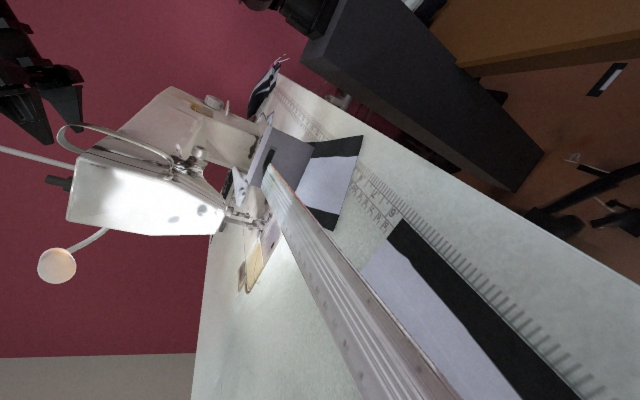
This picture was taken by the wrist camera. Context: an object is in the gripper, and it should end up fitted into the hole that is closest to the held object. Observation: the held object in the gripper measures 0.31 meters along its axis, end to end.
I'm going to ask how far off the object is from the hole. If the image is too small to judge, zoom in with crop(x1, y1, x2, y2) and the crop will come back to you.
crop(210, 120, 310, 220)
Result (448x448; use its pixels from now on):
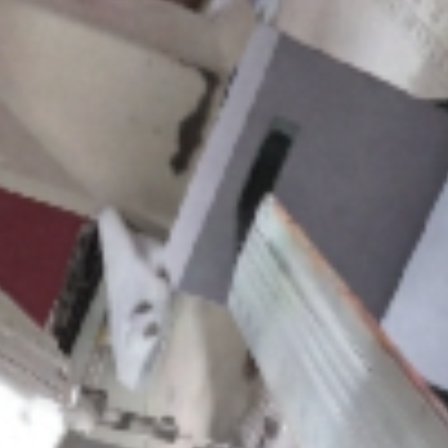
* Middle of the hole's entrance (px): (256, 191)
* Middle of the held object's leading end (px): (247, 248)
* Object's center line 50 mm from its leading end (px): (288, 316)
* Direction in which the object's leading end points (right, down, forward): [-0.37, -0.37, 0.85]
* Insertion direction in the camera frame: [-0.37, -0.38, 0.85]
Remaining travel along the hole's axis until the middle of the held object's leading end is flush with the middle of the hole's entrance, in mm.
Can't tell exactly from this far: about 10 to 40 mm. A closer look would help.
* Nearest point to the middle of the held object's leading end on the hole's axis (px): (274, 215)
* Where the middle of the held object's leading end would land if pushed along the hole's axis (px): (231, 222)
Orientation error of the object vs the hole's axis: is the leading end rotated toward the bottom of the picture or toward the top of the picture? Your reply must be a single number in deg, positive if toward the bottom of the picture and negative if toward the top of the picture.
+1
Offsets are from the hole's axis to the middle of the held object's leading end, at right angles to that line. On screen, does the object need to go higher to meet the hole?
Yes
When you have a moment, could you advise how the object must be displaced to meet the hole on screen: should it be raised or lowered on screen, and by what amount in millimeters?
Raised, 7 mm
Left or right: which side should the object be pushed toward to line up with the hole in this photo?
right
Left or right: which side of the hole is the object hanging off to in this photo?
left
